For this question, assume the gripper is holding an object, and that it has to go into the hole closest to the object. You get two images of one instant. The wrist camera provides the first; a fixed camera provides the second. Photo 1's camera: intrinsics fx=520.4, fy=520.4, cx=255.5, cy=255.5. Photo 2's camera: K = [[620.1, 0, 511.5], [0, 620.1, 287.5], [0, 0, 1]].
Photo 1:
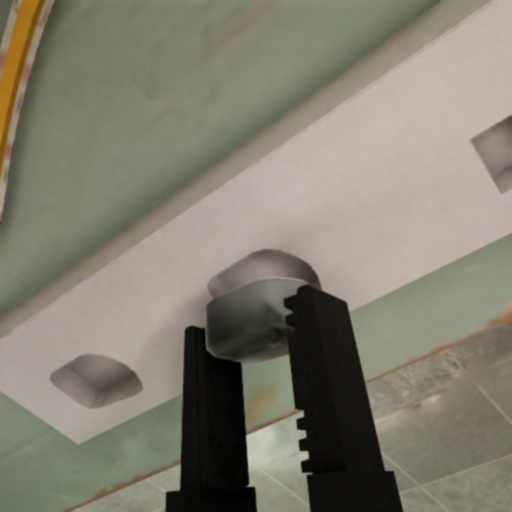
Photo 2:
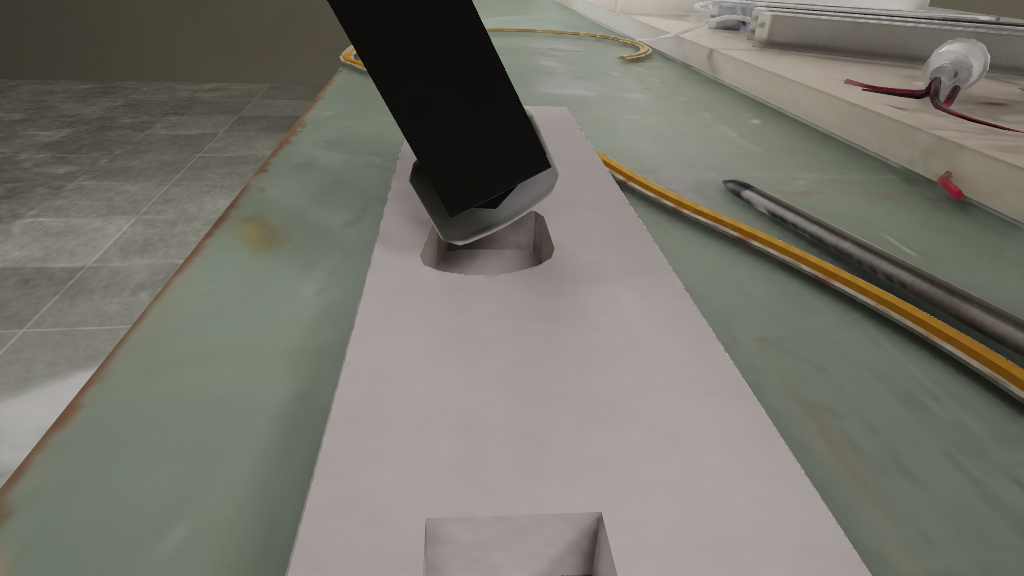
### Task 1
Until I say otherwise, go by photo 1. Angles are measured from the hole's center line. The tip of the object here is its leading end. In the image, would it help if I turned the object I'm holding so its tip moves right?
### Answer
Yes
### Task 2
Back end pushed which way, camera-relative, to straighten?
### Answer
Toward the camera.
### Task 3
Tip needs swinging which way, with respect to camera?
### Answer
Away from the camera.
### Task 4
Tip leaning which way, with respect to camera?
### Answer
Toward the camera.
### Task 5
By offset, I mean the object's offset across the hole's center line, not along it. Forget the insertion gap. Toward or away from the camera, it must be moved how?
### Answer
Away from the camera
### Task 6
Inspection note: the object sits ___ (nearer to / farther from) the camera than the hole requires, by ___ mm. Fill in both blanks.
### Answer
Nearer to, 3.6 mm
